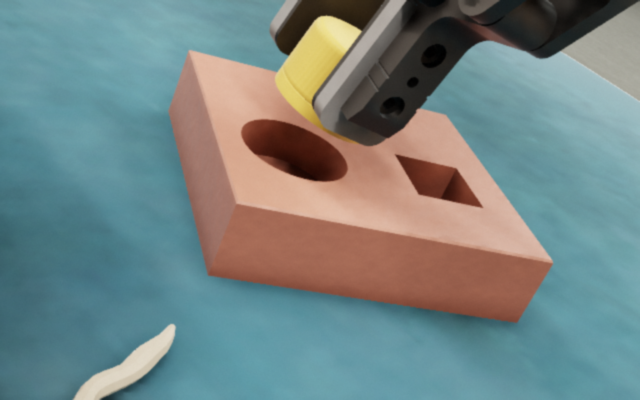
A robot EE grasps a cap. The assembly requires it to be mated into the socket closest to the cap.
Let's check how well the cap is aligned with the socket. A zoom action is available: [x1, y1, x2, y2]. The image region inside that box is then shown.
[180, 40, 380, 240]
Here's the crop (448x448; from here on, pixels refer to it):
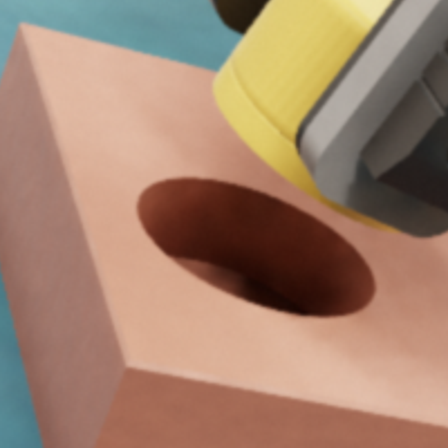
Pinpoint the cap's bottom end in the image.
(318, 150)
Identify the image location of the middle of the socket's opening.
(257, 244)
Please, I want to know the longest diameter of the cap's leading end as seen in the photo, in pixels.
251 px
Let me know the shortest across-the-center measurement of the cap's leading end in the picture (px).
80 px
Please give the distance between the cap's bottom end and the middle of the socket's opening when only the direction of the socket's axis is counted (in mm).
14.4 mm
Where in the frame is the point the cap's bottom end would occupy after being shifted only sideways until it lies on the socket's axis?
(299, 145)
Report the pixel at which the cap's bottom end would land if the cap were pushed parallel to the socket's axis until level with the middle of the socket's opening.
(276, 249)
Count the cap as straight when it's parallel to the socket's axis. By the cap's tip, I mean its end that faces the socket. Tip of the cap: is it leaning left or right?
Left.
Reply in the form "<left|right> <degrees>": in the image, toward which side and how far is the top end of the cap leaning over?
right 12
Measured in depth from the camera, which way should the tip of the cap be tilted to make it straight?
Away from the camera
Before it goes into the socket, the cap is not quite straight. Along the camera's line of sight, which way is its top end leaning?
Away from the camera
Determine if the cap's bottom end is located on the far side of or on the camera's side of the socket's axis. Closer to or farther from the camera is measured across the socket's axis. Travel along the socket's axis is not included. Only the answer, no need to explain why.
far side
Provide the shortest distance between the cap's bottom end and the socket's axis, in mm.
2.6 mm
